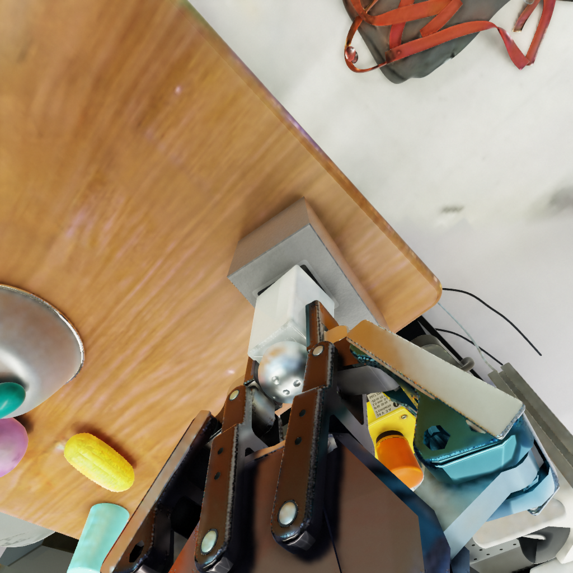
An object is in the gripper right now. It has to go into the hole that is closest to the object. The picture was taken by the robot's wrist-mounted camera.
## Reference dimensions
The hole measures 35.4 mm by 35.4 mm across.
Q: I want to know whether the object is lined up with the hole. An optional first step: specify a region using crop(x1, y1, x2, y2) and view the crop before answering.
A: crop(180, 230, 400, 450)
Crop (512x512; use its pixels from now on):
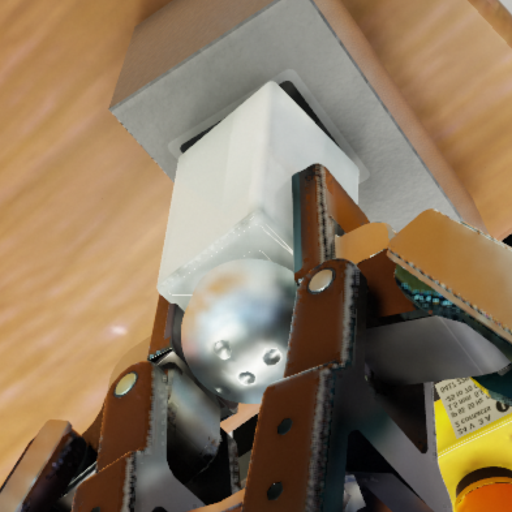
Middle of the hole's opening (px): x=269, y=161
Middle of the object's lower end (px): x=268, y=163
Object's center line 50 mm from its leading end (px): x=256, y=275
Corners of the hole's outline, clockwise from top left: x=177, y=147, x=288, y=78, x=360, y=174, x=253, y=234
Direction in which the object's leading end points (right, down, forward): [0.07, -0.43, 0.90]
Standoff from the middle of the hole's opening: 0.0020 m
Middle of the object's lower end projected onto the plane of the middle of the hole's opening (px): x=268, y=159

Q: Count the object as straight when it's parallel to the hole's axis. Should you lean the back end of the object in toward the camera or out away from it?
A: away

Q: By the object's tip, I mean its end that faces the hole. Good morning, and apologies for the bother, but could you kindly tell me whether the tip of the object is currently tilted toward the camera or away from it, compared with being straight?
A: Away

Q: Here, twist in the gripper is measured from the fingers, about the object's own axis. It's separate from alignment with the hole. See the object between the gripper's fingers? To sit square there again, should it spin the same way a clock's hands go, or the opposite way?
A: It should spin the same way as a clock's hands, by 7°.

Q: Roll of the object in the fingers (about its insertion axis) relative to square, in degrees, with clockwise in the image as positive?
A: -7°

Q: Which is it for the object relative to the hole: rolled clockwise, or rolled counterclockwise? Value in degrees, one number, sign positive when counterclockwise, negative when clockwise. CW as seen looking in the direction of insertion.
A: 9

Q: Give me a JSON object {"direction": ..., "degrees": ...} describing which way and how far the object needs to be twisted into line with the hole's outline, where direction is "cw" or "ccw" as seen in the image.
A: {"direction": "cw", "degrees": 9}

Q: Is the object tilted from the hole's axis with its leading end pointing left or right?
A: Right

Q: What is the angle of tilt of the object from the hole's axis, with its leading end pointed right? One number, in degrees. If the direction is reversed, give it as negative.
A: 4
